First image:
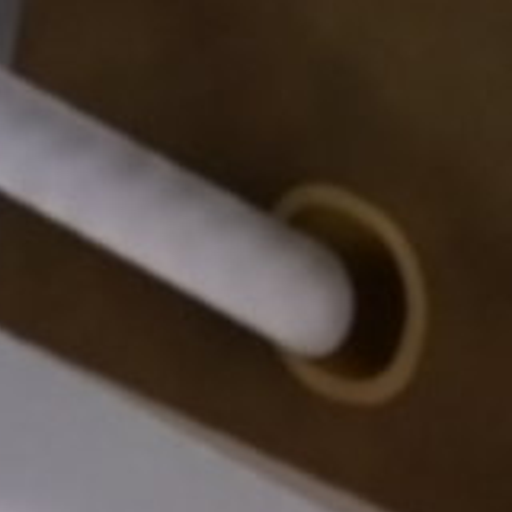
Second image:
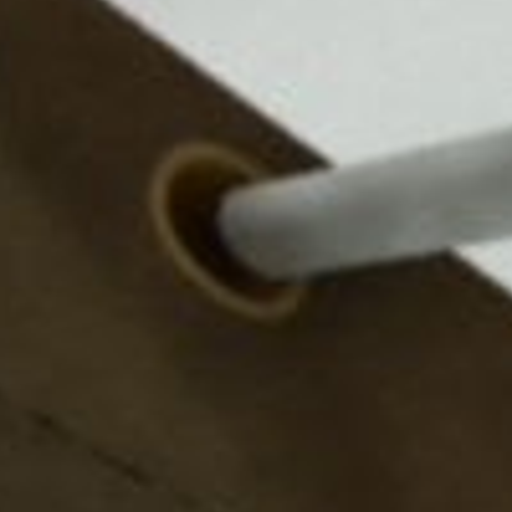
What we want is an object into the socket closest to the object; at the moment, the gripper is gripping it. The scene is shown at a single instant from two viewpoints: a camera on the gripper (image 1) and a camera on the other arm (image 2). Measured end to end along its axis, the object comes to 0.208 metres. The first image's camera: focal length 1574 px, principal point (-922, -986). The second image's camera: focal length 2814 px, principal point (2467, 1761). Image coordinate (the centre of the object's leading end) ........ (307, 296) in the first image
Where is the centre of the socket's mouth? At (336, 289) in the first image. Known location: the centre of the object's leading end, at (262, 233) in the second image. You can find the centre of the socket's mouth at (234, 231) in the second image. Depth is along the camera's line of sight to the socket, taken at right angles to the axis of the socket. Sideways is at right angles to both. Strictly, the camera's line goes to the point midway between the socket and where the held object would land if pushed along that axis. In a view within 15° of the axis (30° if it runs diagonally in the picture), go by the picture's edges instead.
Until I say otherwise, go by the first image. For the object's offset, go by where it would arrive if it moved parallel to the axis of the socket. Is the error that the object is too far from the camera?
Yes
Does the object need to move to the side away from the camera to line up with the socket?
No
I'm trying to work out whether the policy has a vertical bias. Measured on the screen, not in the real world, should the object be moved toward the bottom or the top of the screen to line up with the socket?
Top
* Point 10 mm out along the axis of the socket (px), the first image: (225, 228)
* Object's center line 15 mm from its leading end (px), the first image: (141, 206)
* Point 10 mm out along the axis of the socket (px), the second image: (311, 214)
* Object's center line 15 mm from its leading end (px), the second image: (380, 208)
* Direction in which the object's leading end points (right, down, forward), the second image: [-0.95, -0.02, 0.31]
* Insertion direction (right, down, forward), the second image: [-0.95, -0.02, 0.32]
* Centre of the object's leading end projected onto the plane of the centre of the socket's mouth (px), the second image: (259, 234)
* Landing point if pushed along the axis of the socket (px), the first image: (312, 299)
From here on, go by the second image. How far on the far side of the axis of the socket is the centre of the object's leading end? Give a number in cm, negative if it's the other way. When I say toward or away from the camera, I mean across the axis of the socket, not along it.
0.22
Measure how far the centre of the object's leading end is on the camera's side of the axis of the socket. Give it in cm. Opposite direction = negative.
-0.22
